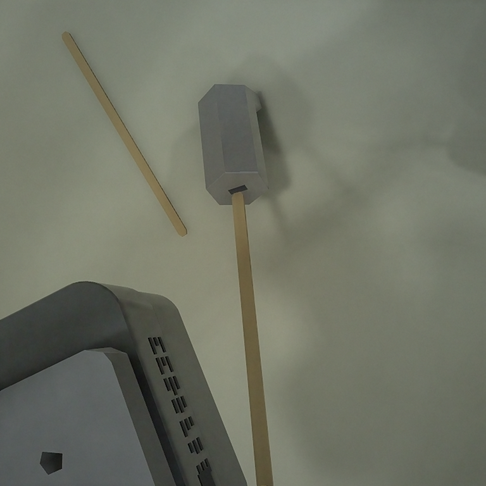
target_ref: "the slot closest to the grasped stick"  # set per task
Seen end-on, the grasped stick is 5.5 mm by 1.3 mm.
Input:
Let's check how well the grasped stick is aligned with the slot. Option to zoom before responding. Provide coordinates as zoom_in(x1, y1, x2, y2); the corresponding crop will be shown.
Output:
zoom_in(190, 160, 290, 260)
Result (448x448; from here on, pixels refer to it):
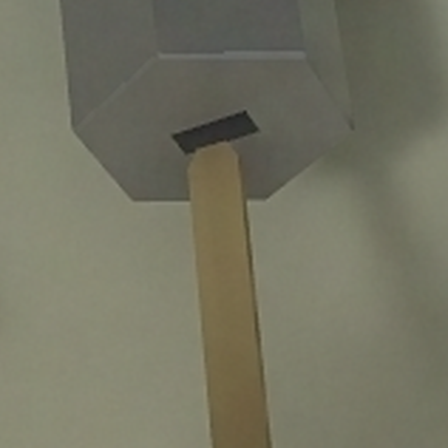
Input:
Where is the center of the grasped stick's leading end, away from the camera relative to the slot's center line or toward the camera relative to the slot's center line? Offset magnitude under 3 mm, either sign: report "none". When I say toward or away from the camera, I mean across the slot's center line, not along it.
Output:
none
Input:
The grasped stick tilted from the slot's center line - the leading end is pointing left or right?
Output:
Right
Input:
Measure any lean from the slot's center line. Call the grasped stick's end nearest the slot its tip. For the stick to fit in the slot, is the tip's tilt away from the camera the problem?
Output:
Yes
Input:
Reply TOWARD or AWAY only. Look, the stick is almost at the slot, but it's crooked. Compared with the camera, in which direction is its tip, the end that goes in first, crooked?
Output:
AWAY
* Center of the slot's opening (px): (215, 133)
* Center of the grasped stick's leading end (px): (213, 148)
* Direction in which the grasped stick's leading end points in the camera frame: [-0.08, -0.85, 0.52]
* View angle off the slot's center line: 55 degrees
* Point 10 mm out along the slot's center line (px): (226, 214)
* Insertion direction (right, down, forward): [-0.11, -0.87, 0.48]
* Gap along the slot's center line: 1.6 mm
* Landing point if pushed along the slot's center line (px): (211, 136)
